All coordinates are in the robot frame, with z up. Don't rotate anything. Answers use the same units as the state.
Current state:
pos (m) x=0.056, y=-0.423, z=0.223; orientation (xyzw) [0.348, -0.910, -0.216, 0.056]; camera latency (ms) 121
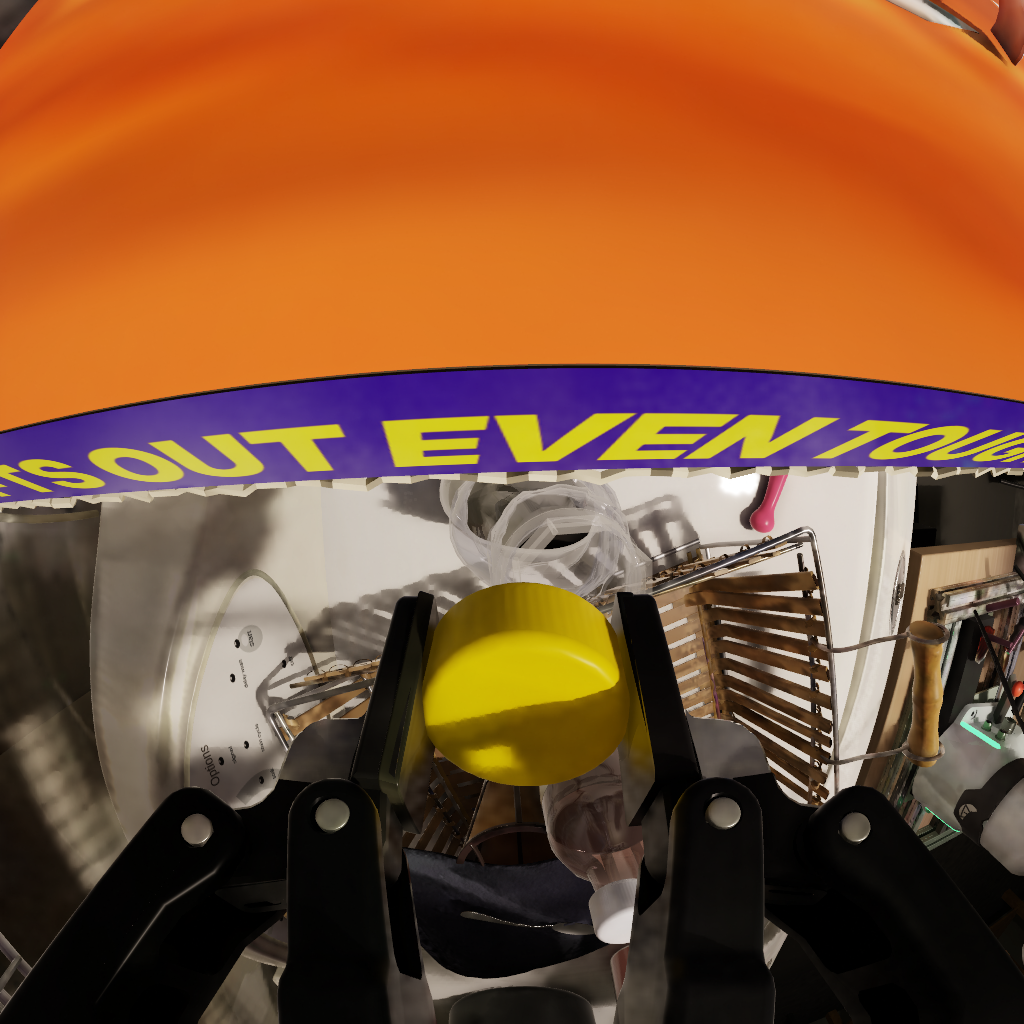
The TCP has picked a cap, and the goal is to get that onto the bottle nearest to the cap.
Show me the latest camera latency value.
121 ms

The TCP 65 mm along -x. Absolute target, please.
x=-0.009, y=-0.423, z=0.223
